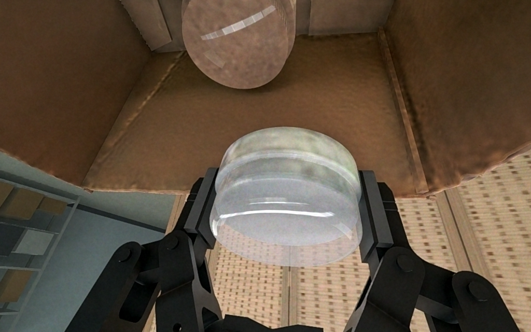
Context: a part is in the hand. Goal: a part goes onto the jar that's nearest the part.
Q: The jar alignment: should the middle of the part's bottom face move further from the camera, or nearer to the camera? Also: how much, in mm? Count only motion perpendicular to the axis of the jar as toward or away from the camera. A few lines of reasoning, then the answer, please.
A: Leading end at (286, 178), jar at (235, 47)
Gap along the axis ≈ 69.0 mm
Pushed straight on, it lands at (289, 88)
Its miss has a component of 33.0 px further from the camera
Scale that way ≈ 1.36 px/mm
Offset = 33.0 / 1.36 = 24.3 mm
So: 24.3 mm nearer
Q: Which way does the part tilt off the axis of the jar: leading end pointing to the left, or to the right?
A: right
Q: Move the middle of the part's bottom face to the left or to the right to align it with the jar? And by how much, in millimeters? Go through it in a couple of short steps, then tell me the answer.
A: Leading end at (286, 178), jar at (235, 47)
Gap along the axis ≈ 69.0 mm
Pushed straight on, it lands at (289, 88)
Its miss has a component of 57.6 px to the right
Scale that way ≈ 1.57 px/mm
Offset = 57.6 / 1.57 = 36.7 mm
So: 36.7 mm left
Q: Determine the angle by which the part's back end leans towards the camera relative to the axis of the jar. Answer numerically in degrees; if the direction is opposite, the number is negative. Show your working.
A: Leading end at (286, 178)
30 mm back along its center line: (283, 230)
If it were straight, that would be at (284, 235)
The difference has a component of 3.4 px nearer to the camera
At about 0.59 px/mm, that's 3.4 / 0.59 = 5.8 mm
Its back end leans asin(5.8 / 30) = 11° that way, so its leading end points further from the camera
So: 11
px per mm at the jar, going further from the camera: 1.6
